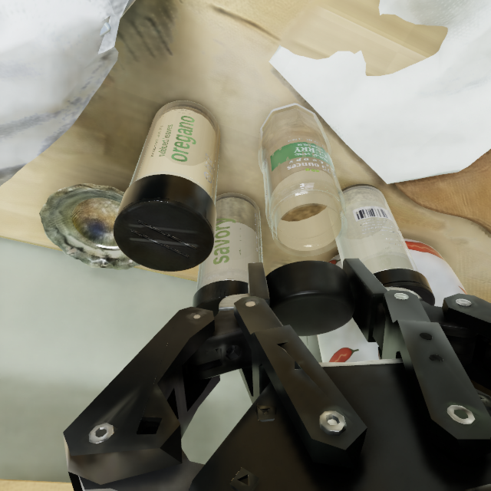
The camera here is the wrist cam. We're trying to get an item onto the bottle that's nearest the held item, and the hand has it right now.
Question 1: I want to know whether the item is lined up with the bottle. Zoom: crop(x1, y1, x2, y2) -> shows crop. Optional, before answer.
crop(180, 160, 390, 370)
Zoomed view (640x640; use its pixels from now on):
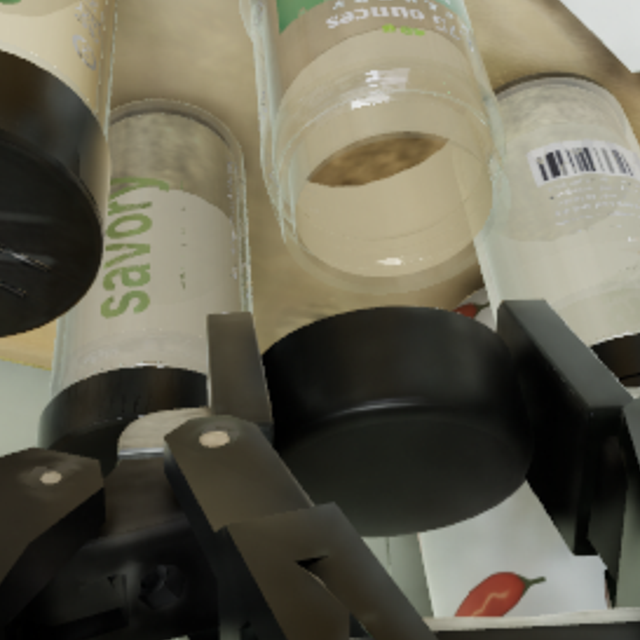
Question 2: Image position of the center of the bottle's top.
(394, 217)
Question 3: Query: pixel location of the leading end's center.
(377, 382)
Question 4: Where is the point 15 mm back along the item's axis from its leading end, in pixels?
(390, 470)
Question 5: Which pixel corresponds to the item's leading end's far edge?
(390, 445)
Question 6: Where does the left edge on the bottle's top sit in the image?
(281, 237)
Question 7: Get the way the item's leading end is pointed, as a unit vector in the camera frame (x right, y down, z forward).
[-0.03, -0.78, 0.62]
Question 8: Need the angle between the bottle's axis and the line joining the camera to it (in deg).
44°
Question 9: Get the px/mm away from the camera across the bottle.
4.4
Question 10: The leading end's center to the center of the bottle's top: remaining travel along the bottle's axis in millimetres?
26 mm
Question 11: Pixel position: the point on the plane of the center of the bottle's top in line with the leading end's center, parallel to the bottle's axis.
(358, 262)
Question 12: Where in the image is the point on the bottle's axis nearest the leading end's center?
(418, 337)
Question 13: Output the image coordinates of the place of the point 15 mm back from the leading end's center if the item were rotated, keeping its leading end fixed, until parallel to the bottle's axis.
(390, 464)
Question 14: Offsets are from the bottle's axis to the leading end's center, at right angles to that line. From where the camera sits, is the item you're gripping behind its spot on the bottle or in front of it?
Behind
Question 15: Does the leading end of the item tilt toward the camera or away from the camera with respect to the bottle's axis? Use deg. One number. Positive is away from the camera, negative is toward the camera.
-6
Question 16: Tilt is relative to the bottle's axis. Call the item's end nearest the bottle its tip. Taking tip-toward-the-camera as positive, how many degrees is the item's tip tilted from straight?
6 degrees
